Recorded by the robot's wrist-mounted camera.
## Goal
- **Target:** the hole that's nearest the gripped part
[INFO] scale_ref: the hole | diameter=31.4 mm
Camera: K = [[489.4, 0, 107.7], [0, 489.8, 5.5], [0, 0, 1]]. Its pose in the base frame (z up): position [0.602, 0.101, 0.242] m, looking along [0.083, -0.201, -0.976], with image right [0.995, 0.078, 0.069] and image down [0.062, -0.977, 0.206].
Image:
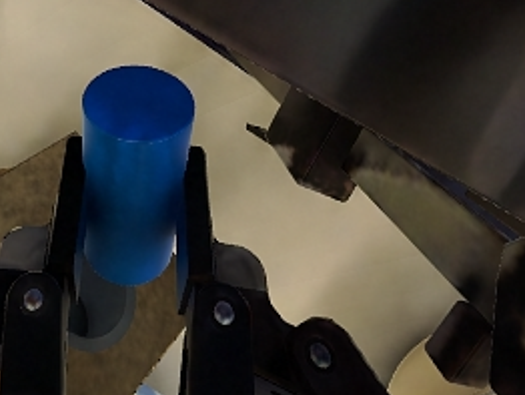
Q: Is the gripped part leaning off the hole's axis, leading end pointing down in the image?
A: Yes

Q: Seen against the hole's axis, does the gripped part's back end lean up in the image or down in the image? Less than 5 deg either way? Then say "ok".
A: Up

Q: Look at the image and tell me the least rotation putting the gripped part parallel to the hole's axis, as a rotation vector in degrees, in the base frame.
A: [9, 8, -22]

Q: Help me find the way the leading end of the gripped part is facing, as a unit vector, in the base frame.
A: [0.07, -0.94, -0.33]

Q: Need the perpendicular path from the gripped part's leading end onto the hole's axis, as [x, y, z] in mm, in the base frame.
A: [-0.1, -0.9, 1.8]

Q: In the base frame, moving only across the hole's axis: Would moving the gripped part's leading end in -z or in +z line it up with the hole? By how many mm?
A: +z, 2 mm

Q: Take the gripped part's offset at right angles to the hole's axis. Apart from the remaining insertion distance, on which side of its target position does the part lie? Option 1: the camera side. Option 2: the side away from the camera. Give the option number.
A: 2

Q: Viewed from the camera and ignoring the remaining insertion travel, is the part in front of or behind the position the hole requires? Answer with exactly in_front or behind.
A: behind

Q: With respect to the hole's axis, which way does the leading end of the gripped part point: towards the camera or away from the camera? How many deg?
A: Away, 11 deg

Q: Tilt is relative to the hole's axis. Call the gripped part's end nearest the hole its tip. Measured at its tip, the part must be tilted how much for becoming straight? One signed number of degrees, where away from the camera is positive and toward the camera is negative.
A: -11°

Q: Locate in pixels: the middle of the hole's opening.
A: (86, 286)

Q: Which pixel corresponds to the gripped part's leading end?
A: (127, 241)

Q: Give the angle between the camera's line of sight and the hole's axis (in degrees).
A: 30 deg

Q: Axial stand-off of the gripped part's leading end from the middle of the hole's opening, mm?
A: 33 mm

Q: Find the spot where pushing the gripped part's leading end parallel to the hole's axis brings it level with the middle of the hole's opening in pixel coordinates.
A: (87, 280)

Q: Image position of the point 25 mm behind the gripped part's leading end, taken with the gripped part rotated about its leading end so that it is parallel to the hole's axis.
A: (165, 204)
